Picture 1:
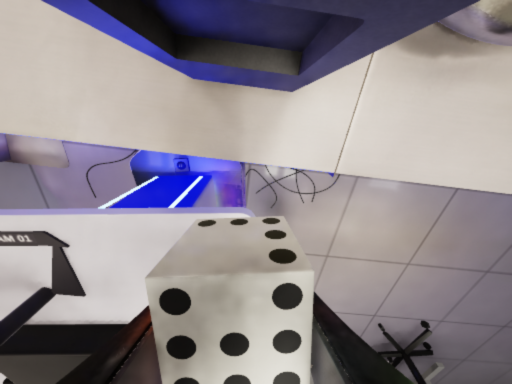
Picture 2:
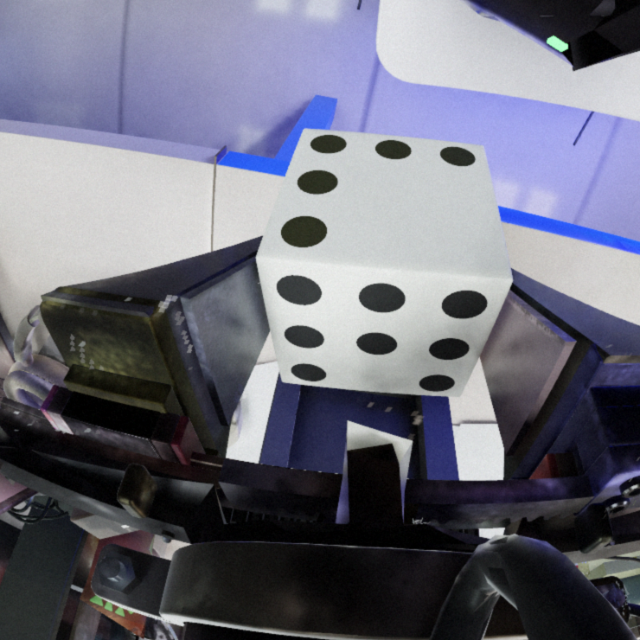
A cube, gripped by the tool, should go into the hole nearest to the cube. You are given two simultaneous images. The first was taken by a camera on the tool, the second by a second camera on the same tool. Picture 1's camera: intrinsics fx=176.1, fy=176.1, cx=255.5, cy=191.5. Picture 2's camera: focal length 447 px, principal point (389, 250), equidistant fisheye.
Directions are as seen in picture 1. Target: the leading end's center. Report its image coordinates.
(236, 235)
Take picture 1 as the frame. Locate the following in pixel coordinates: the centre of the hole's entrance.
(231, 47)
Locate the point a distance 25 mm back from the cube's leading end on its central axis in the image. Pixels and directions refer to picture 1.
(239, 280)
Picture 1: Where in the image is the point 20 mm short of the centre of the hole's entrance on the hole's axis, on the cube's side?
(228, 109)
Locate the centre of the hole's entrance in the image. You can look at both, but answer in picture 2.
(360, 427)
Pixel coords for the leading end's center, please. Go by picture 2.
(376, 320)
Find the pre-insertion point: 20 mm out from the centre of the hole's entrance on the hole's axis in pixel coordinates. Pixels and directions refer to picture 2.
(368, 402)
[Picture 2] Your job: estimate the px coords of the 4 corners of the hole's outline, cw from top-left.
(303, 369), (420, 388), (428, 490), (285, 473)
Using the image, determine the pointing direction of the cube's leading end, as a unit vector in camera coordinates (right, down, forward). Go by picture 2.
[-0.08, 0.71, 0.70]
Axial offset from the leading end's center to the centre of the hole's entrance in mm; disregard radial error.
76 mm
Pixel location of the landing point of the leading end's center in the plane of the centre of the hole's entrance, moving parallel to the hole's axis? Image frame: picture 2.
(343, 440)
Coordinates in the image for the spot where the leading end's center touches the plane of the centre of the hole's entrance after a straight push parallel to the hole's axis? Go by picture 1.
(253, 42)
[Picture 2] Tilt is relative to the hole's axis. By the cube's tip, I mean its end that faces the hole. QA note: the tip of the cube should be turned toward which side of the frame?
Left
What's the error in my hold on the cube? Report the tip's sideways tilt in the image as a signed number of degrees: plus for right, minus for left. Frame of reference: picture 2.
5°
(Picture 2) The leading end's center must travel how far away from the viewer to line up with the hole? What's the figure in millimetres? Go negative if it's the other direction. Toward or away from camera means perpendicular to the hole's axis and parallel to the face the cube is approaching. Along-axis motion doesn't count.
10
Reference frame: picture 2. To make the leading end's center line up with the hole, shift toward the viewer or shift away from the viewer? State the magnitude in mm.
10 mm away
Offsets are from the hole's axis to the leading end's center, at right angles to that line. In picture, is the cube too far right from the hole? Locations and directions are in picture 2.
No
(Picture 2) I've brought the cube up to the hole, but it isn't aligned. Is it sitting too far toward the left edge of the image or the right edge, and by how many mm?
The left edge, 6 mm
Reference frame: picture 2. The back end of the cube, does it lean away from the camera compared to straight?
No
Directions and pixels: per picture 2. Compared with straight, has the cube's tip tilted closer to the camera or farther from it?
Farther from the camera.
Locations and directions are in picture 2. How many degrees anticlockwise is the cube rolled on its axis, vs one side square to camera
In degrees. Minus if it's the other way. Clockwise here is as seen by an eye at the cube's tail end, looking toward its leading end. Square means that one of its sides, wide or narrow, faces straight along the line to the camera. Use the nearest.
1
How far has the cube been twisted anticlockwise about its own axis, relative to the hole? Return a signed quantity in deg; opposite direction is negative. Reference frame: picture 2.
-1
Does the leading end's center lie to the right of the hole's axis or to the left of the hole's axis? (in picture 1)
Right
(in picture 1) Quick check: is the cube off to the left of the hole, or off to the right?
It's off to the right.
